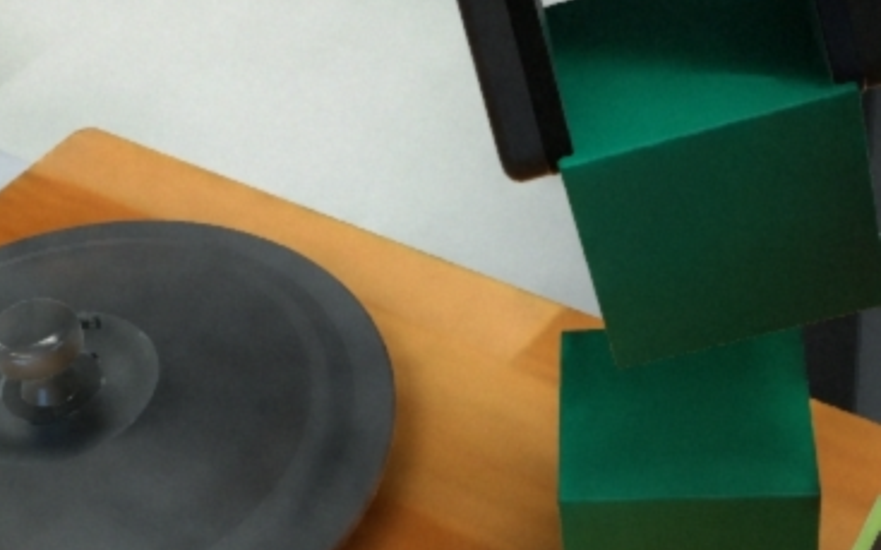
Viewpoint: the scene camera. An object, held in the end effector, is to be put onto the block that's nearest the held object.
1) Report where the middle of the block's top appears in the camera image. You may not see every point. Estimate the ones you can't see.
[683, 407]

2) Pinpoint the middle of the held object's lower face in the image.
[726, 253]

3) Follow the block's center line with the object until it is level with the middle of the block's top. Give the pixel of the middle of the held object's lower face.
[726, 368]

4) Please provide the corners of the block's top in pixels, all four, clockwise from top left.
[559, 328], [801, 317], [823, 496], [556, 502]

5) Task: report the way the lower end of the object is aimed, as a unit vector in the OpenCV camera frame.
[0.33, 0.68, 0.66]

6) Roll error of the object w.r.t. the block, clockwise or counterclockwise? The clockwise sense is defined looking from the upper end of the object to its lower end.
Counterclockwise

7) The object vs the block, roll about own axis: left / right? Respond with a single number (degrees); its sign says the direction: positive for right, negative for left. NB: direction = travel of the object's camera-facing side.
7.3

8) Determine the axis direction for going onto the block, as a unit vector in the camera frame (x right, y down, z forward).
[0.17, 0.71, 0.68]

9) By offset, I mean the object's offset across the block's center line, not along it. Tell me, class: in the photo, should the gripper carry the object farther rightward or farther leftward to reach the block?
It should carry it farther leftward.

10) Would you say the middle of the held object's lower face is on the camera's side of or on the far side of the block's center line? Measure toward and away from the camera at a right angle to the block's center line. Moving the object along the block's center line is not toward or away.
Far side

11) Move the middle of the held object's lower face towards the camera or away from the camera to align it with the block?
Towards

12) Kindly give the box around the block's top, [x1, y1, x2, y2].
[556, 317, 823, 502]

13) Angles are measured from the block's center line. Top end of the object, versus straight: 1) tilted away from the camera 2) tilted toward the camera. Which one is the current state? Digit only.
2

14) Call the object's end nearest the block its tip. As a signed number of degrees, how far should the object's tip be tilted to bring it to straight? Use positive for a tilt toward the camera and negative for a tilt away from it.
+1.9°

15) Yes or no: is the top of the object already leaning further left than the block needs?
yes

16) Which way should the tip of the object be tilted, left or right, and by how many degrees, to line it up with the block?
Left, 8.8 degrees

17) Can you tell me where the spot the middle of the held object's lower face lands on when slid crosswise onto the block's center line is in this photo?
[680, 292]
